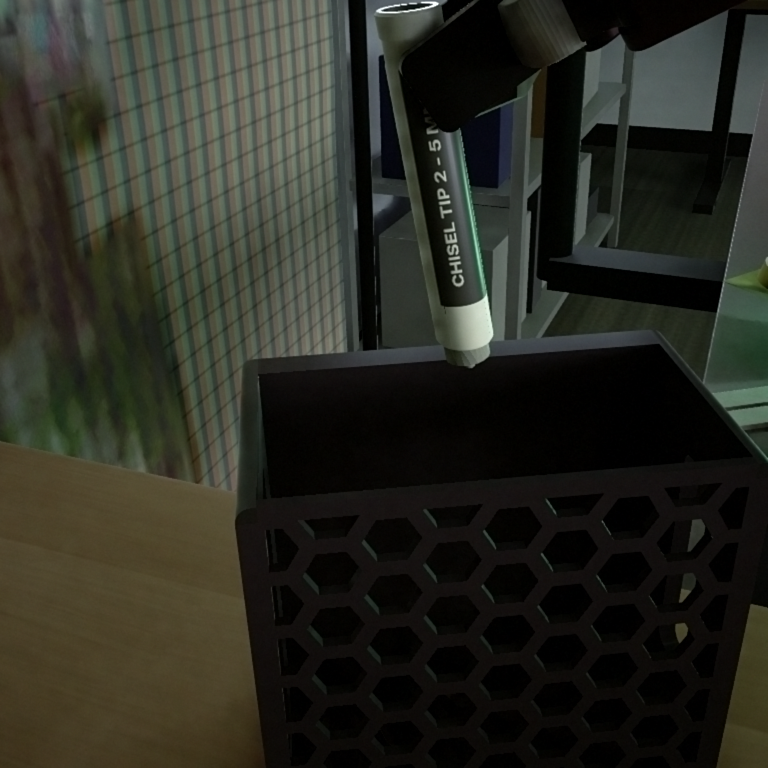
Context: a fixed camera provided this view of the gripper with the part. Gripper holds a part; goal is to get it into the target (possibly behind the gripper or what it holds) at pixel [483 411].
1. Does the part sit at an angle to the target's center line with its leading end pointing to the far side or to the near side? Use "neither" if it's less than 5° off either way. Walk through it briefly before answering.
If it were straight, the part would be seen about 62° from end-on
It's seen about 61° from end-on
Its rear end leans 62 - 61 = 1° to the near side, so its leading end points to the far side
=> neither
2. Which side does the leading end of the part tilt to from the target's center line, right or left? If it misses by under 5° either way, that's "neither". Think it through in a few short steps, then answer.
Leading end at [469, 367]
50 mm back along its center line: [443, 207]
If it were straight, that would be at [473, 204]
The difference has a component of 29.1 px left
At about 3.7 px/mm, that's 29.1 / 3.7 = 7.9 mm
Its rear end leans asin(7.9 / 50) = 9° that way, so its leading end points right
=> right
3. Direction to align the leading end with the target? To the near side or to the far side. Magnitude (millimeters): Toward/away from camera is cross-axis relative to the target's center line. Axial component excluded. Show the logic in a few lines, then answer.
Leading end at [469, 367], target at [483, 411]
Gap along the axis ≈ 2.3 mm
Pushed straight in, it lands at [469, 374]
Its miss has a component of 37.0 px to the far side
Scale that way ≈ 1.7 px/mm
Offset = 37.0 / 1.7 = 21.8 mm
=> 21.8 mm to the near side
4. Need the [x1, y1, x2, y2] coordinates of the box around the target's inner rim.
[255, 343, 754, 500]
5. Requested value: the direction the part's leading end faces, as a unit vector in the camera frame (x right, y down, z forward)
[0.19, 0.86, 0.48]
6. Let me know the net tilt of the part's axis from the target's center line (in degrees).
9
